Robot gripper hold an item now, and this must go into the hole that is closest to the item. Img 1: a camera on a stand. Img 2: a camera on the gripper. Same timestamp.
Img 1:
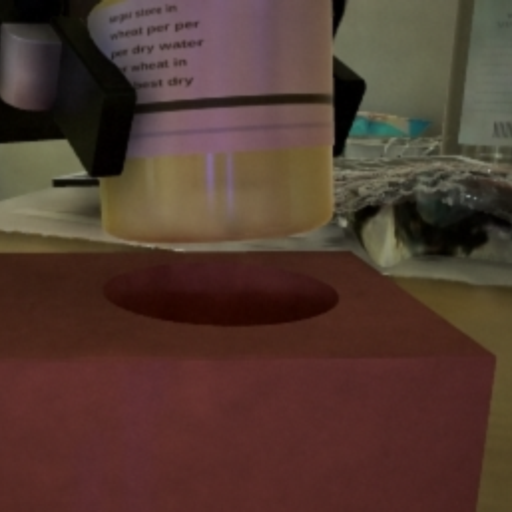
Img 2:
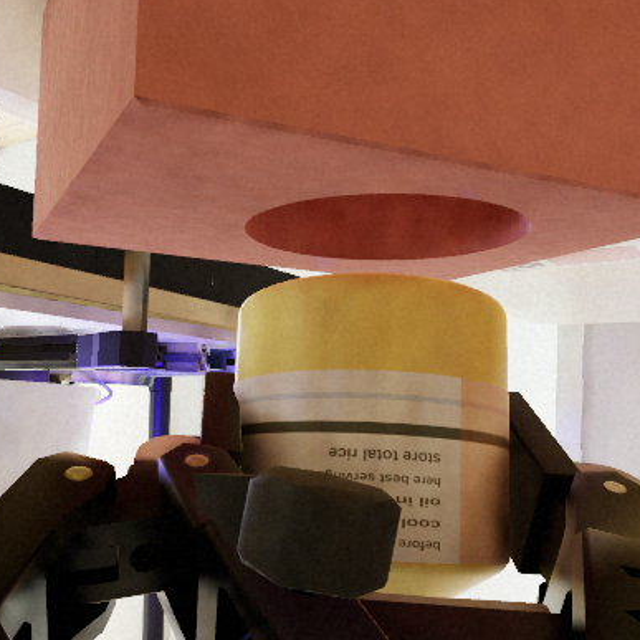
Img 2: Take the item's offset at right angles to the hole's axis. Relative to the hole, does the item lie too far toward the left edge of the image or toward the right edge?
It lies too far toward the left edge.

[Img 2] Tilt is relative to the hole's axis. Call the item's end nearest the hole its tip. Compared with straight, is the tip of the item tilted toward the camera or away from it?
The tip is tilted 7° away from the camera.

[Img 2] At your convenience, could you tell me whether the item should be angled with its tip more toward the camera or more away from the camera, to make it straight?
Toward
